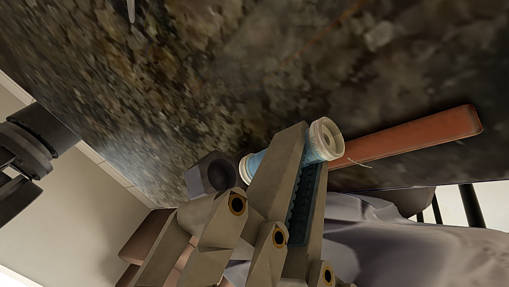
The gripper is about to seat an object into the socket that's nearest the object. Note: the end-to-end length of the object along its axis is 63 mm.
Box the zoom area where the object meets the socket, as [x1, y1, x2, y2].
[160, 60, 370, 270]
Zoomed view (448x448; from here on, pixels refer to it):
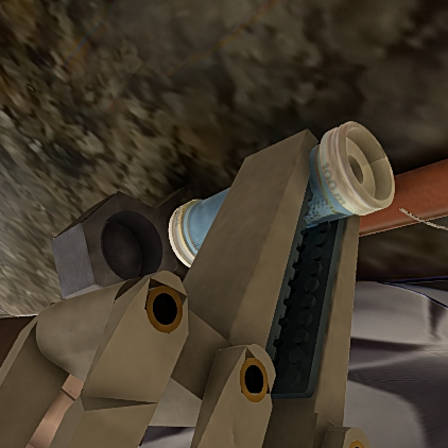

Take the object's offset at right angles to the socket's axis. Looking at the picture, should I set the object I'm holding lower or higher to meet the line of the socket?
higher

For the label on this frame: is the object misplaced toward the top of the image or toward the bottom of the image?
Bottom

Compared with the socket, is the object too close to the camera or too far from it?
Too far

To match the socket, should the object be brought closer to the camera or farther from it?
Closer

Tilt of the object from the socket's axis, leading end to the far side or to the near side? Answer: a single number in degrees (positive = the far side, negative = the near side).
0

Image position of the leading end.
[194, 237]

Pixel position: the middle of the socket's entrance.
[132, 245]

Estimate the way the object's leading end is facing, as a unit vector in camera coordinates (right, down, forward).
[-0.64, 0.34, 0.68]

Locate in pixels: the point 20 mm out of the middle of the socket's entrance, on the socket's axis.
[172, 226]

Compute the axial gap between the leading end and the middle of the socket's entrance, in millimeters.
11.8 mm

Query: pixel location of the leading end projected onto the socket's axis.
[155, 234]

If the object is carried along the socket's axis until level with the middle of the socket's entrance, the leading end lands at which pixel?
[170, 247]
